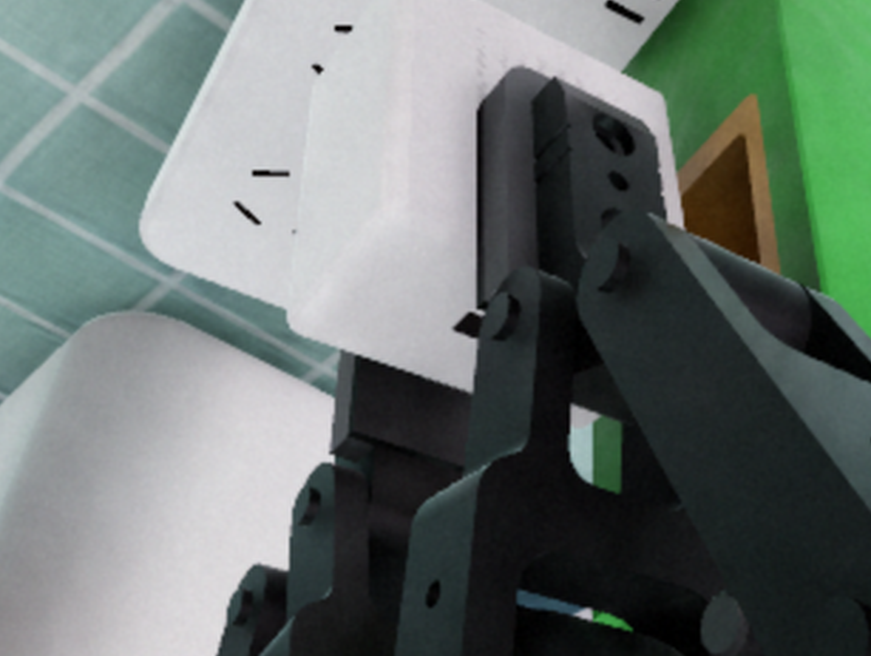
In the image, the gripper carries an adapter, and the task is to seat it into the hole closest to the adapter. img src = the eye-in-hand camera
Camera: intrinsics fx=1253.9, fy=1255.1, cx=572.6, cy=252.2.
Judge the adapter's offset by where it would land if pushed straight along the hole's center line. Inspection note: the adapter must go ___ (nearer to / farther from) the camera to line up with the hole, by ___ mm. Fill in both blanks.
Nearer to, 17.8 mm

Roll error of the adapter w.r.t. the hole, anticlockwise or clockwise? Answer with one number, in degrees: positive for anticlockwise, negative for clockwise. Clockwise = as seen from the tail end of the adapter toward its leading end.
0

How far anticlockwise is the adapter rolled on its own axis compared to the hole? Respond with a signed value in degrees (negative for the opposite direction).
0

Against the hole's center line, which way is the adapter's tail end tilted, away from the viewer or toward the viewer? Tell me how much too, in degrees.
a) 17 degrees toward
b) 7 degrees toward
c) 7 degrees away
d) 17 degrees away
b
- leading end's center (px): (628, 258)
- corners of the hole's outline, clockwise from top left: (744, 127), (776, 398), (639, 512), (633, 246)
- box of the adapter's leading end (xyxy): [566, 93, 708, 436]
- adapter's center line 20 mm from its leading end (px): (517, 210)
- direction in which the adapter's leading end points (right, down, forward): [0.81, 0.34, 0.47]
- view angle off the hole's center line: 62 degrees
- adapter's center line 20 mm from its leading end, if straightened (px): (511, 207)
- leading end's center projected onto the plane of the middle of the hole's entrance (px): (653, 269)
